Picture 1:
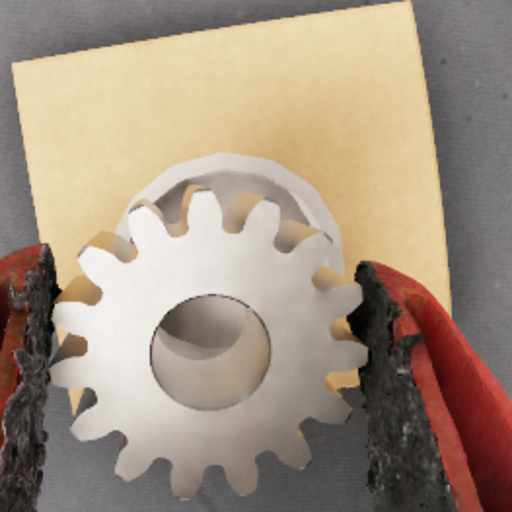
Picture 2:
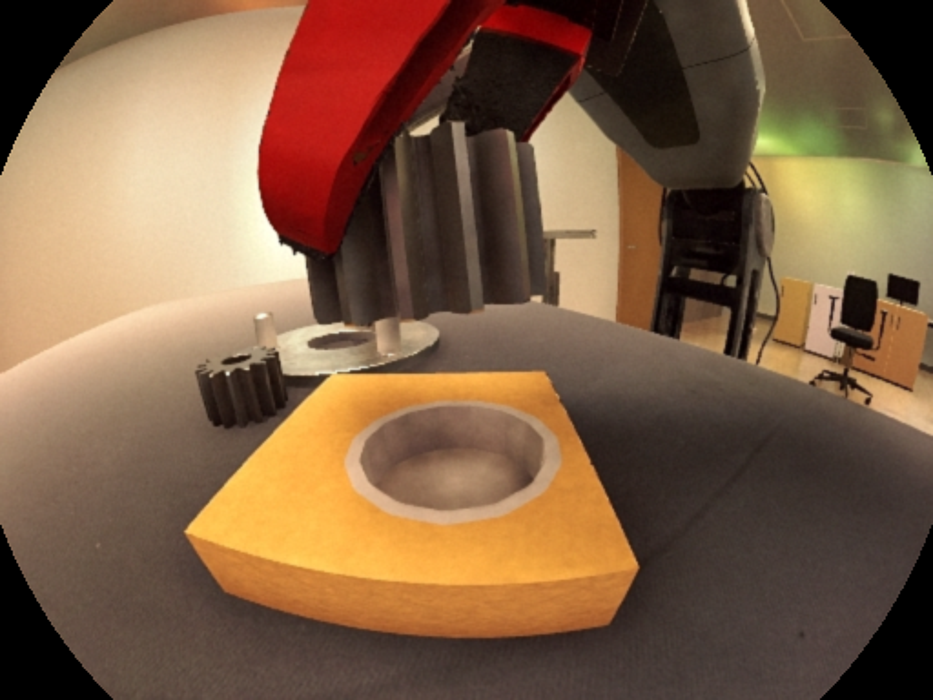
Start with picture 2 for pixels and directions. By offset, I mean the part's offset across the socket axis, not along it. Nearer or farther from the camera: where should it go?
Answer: farther

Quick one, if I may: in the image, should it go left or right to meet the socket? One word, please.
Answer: right

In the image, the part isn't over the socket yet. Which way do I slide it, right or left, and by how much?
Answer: Right, 2.9 mm

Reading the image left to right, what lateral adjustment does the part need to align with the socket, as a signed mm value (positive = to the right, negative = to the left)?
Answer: +2.9 mm

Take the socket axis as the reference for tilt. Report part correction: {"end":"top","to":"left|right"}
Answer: {"end":"top","to":"right"}

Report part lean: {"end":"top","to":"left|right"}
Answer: {"end":"top","to":"left"}

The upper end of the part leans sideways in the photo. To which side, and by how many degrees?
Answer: Left, 4°

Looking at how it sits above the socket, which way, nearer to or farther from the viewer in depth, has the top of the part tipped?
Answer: Away from the viewer

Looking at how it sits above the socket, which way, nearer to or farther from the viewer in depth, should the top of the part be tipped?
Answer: Toward the viewer

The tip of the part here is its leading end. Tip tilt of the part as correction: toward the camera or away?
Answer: As correction, the tip should be tilted 2° away from the camera.
